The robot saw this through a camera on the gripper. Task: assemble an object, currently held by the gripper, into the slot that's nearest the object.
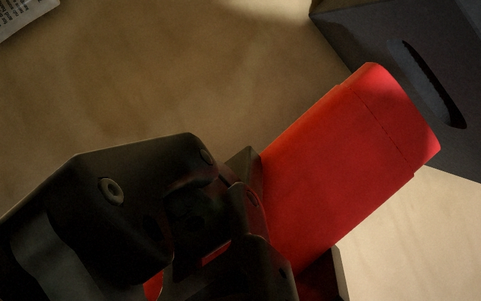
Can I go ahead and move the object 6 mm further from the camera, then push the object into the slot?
No. Swing the object's tail end 2.0° toward the bottom of the picture, pivoting on its leading end. Then make that move, and slide it straight in.
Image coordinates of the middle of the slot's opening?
(426, 84)
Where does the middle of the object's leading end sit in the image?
(404, 105)
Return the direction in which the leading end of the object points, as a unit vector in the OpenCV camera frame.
[0.76, -0.65, 0.05]
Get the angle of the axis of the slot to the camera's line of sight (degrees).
68.1°
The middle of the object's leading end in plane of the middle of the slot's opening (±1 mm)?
No
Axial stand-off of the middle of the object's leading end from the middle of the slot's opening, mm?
14 mm
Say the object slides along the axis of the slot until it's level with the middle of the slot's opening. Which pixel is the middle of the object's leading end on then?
(431, 80)
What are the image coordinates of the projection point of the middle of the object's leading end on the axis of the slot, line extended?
(399, 109)
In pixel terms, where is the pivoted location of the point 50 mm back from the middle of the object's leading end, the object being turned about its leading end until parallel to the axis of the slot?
(300, 202)
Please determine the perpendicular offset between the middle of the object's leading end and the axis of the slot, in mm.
6 mm
